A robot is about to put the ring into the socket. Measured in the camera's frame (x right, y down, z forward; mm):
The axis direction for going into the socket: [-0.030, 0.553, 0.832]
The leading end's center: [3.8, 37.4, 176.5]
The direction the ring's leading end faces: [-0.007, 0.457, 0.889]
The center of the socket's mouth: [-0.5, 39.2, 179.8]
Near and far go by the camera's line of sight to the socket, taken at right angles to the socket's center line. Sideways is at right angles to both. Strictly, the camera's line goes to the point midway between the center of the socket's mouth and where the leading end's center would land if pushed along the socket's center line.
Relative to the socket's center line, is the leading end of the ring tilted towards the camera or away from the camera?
away
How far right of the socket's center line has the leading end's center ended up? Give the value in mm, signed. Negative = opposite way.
4.1
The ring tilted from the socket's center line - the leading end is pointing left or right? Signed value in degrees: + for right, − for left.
1
